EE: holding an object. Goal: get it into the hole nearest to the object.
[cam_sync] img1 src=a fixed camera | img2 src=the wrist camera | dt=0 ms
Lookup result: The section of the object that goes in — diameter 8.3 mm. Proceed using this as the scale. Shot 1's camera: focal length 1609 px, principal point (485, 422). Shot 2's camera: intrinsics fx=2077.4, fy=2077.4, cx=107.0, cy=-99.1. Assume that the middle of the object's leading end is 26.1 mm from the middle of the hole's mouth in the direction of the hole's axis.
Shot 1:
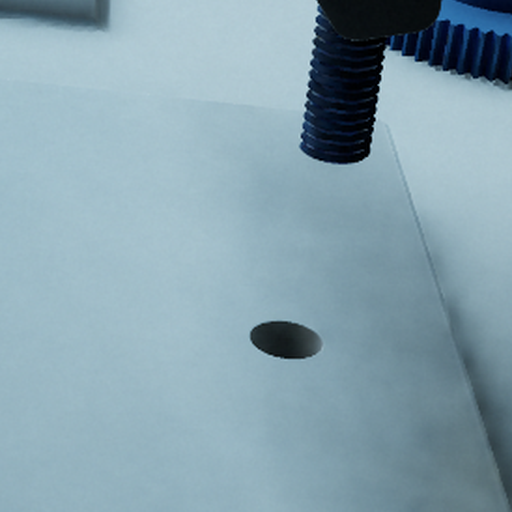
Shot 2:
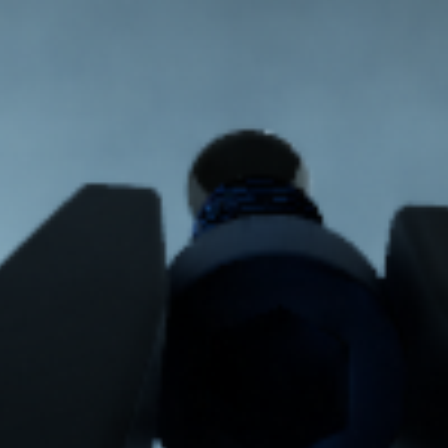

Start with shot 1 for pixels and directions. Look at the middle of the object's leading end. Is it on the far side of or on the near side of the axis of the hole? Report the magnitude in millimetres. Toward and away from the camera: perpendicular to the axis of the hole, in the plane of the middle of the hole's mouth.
0.7 mm to the far side
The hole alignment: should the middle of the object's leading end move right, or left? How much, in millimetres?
2.5 mm left
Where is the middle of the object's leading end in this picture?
(335, 150)
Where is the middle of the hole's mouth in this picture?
(286, 339)
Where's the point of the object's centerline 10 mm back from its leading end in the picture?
(346, 69)
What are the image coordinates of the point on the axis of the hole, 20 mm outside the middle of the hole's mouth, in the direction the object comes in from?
(307, 195)
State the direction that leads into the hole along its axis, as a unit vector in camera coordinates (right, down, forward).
[-0.19, 0.83, 0.53]
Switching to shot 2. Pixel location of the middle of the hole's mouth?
(249, 191)
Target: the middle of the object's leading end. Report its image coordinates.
(258, 239)
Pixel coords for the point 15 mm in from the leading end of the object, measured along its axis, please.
(266, 307)
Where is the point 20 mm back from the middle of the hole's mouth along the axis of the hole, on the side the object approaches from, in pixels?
(257, 256)
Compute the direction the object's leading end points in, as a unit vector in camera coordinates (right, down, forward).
[0.04, -0.08, 1.00]
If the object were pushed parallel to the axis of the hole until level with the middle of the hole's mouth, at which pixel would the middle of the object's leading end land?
(247, 156)
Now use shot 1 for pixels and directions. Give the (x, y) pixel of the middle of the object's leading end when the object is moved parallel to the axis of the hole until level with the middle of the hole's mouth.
(306, 339)
